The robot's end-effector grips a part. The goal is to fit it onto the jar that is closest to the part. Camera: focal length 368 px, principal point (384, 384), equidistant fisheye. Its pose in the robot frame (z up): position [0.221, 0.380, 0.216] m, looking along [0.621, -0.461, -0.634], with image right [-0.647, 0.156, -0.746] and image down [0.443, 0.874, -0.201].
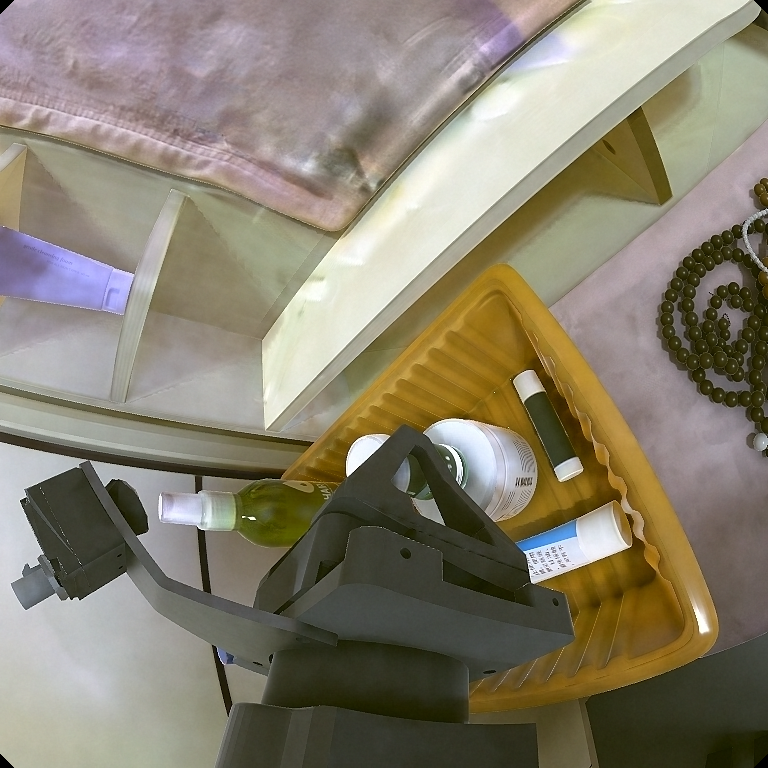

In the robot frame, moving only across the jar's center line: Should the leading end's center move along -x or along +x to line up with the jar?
+x
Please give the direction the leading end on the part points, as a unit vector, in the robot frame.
[0.00, -0.14, -0.99]
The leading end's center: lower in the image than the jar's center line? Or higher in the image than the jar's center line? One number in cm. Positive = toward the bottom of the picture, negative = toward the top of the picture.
0.00
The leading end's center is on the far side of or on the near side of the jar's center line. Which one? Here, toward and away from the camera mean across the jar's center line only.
near side
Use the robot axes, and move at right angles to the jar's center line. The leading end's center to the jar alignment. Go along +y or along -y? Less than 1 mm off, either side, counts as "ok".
ok
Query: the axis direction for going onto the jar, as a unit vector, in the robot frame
[0.00, 0.00, -1.00]
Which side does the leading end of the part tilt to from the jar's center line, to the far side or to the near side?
far side
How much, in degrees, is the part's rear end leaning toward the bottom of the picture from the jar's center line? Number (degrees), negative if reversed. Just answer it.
8
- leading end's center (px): (383, 469)
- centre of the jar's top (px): (409, 471)
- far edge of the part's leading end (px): (360, 468)
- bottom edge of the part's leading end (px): (385, 504)
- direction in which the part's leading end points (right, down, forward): [0.72, 0.07, 0.69]
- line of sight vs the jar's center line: 44 degrees
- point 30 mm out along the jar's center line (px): (360, 467)
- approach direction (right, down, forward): [0.75, 0.20, 0.63]
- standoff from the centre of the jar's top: 1.81 cm
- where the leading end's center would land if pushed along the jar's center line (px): (412, 471)
